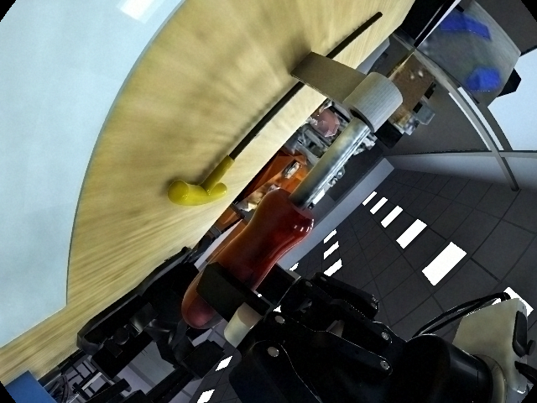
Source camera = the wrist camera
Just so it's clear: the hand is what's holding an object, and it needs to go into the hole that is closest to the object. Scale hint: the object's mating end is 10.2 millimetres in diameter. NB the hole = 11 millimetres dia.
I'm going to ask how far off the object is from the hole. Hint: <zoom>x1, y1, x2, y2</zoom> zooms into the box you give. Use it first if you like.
<zoom>300, 80, 410, 190</zoom>
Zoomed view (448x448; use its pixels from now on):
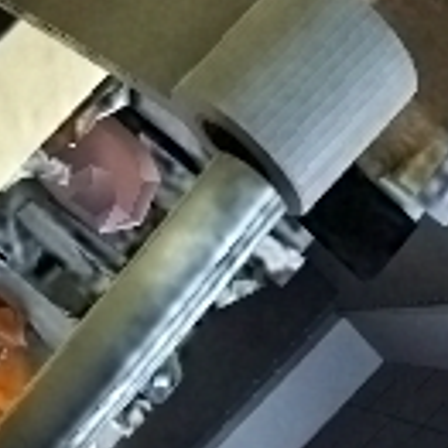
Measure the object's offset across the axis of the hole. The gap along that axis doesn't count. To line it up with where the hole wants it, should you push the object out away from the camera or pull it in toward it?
Push out
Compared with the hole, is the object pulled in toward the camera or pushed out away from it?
Pulled in
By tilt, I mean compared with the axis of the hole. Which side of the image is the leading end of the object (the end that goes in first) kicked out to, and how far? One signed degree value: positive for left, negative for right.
4°
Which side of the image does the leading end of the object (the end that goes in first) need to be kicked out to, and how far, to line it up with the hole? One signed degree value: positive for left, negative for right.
-4°
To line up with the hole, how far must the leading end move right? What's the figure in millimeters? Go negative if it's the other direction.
-3.5
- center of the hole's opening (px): (236, 153)
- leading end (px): (253, 180)
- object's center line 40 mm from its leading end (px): (35, 440)
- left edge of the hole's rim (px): (202, 121)
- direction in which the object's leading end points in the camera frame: [0.61, -0.74, -0.30]
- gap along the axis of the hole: 2.1 mm
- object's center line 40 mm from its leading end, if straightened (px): (18, 425)
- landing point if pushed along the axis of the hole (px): (264, 168)
